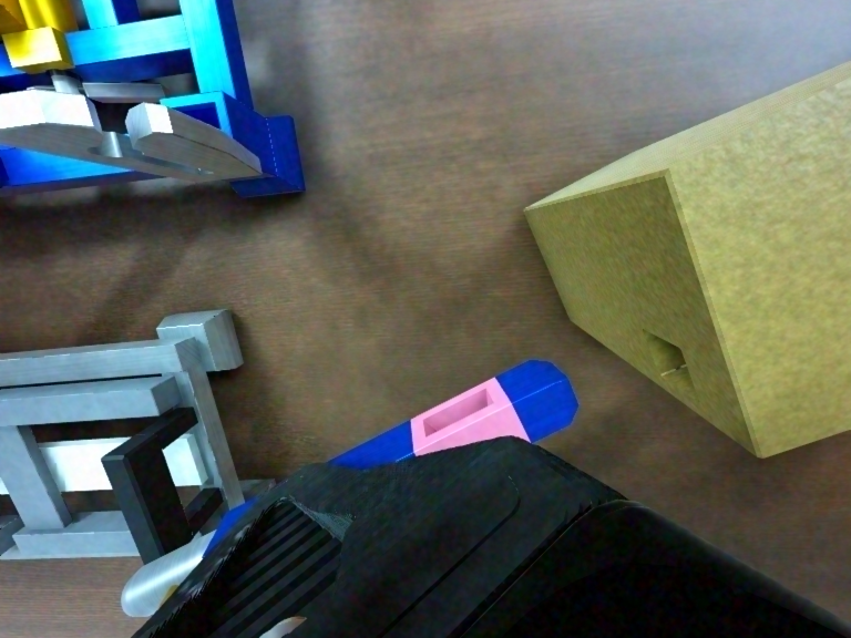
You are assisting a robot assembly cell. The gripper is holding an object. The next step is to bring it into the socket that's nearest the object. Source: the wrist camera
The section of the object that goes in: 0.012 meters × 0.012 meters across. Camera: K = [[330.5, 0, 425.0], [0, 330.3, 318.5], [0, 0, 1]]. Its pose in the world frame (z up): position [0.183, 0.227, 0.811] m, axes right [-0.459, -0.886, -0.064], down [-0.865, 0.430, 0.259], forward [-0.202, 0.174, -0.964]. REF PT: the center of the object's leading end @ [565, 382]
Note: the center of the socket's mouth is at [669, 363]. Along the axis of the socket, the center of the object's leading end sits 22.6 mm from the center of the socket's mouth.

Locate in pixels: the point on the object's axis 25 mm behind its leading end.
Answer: [467, 431]

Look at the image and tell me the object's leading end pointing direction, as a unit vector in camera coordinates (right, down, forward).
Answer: [0.89, -0.46, -0.05]

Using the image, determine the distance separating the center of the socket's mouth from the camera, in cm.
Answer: 9.3 cm

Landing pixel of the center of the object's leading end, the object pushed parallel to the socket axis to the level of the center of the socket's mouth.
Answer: [664, 341]

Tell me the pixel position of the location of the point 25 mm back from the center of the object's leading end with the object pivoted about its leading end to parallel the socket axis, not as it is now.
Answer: [466, 423]

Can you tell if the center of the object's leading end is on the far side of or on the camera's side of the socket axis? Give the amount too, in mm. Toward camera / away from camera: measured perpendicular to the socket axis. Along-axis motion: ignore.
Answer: 5 mm to the camera's side

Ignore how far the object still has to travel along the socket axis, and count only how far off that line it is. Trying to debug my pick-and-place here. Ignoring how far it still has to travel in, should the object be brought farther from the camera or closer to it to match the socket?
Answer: Farther

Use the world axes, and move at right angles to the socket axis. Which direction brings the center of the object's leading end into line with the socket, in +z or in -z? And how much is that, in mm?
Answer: 2 mm -z

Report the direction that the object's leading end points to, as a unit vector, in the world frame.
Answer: [0.00, -0.99, -0.13]

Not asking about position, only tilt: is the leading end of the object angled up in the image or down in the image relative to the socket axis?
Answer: up

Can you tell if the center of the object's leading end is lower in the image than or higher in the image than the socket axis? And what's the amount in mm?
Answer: 5 mm higher

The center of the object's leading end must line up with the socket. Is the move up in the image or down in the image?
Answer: down

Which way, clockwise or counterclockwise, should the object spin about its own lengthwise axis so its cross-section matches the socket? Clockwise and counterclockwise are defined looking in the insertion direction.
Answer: counterclockwise

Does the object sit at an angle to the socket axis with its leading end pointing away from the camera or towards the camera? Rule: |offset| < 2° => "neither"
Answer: away

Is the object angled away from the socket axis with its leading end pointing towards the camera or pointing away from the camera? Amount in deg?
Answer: 6° away

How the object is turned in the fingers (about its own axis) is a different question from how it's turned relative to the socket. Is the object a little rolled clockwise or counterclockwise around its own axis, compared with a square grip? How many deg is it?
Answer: 6° clockwise

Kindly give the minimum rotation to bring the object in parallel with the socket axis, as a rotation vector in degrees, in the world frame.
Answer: [-7, 0, 0]

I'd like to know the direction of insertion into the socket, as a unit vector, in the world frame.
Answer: [0.00, -1.00, 0.00]

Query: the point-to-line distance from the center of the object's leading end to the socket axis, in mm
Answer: 7
